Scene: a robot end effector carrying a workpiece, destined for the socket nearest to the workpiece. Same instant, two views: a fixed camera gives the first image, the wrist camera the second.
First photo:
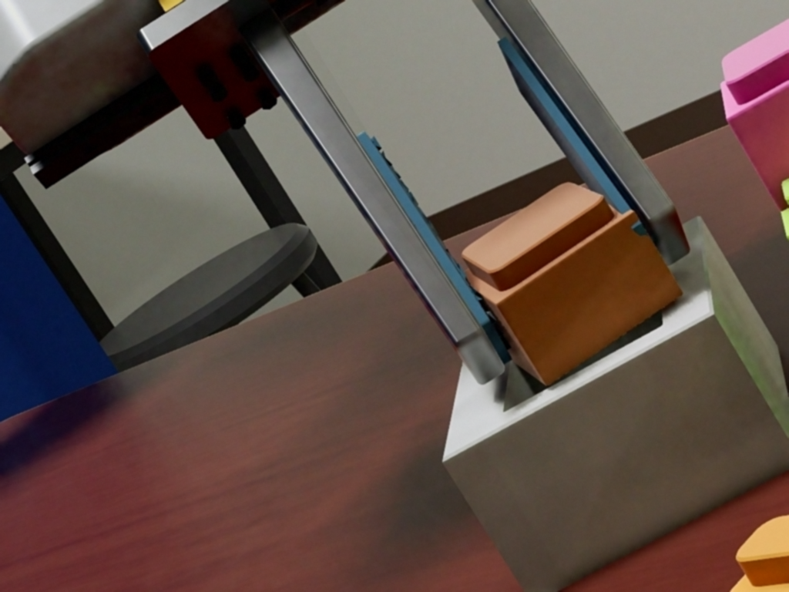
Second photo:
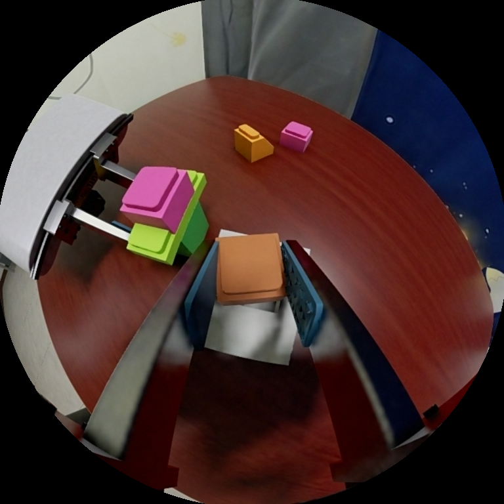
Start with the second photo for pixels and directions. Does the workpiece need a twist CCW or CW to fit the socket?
It needs a 19° twist CW.

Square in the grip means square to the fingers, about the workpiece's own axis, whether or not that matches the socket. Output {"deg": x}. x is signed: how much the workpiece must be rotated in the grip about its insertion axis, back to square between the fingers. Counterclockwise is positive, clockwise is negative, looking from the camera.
{"deg": -5}

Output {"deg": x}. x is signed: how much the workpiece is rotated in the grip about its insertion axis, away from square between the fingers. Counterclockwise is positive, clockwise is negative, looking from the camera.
{"deg": 5}

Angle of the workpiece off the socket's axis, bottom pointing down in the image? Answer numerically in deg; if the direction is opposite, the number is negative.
4
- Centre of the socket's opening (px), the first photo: [583, 341]
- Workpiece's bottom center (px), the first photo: [591, 325]
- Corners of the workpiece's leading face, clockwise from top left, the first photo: [503, 355], [632, 267], [684, 293], [547, 387]
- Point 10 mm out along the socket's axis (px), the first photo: [557, 299]
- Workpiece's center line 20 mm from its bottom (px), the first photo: [539, 241]
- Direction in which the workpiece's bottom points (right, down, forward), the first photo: [0.52, 0.82, 0.26]
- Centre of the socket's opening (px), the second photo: [254, 277]
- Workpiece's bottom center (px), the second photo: [249, 276]
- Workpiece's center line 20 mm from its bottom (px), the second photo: [249, 264]
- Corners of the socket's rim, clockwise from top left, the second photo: [232, 243], [288, 255], [277, 313], [217, 299]
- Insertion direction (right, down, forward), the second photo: [-0.02, 0.33, 0.94]
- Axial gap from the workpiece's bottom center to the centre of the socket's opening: 2.1 mm
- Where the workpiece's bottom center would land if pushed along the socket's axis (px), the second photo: [249, 276]
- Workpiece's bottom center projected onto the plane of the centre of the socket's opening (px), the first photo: [596, 334]
